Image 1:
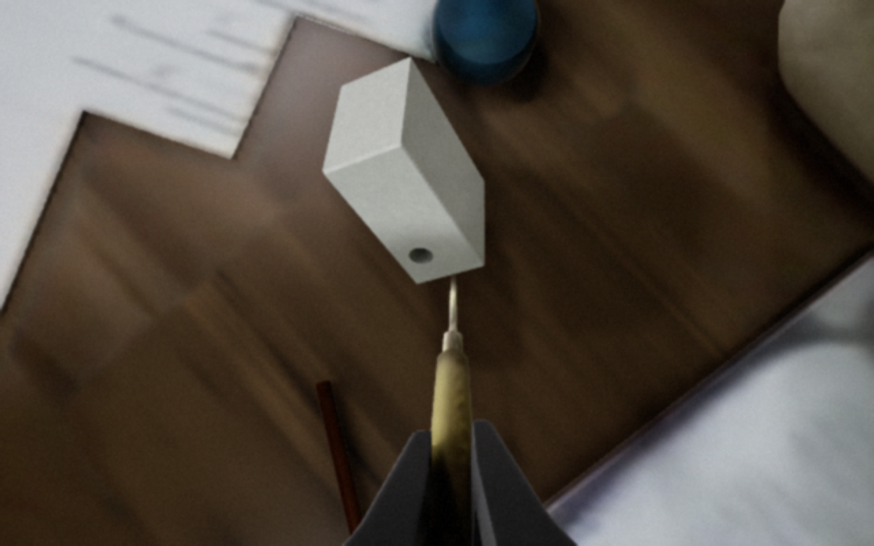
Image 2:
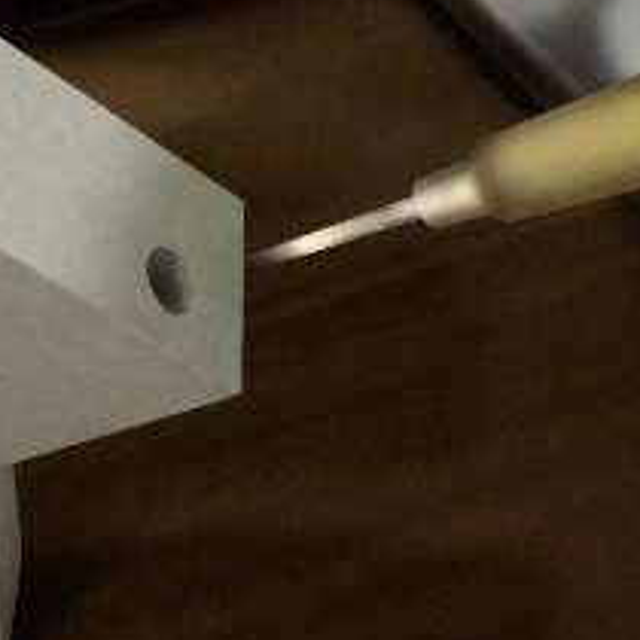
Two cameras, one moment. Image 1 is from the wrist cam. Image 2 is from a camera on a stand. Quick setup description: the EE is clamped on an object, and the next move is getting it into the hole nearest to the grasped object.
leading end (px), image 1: (453, 273)
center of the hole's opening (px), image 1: (420, 255)
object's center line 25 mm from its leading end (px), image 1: (452, 370)
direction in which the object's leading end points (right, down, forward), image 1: [0.02, -0.81, 0.59]
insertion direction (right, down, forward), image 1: [0.04, -0.79, 0.61]
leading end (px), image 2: (242, 266)
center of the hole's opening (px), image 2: (170, 281)
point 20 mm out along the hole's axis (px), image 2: (393, 201)
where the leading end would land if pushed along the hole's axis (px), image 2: (233, 269)
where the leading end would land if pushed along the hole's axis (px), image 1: (453, 270)
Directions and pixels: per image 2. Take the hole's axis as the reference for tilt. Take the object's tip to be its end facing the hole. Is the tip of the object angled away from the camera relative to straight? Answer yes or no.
no
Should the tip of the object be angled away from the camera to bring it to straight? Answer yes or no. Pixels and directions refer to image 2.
yes
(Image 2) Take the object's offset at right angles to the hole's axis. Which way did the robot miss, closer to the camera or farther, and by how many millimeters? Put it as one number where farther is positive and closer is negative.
+9 mm
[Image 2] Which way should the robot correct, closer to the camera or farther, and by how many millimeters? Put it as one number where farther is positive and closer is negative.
-9 mm
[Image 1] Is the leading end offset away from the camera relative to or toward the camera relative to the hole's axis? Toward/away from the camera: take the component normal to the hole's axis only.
away
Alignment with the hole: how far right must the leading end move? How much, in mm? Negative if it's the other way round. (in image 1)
-8
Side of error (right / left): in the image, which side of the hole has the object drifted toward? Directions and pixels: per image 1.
Right
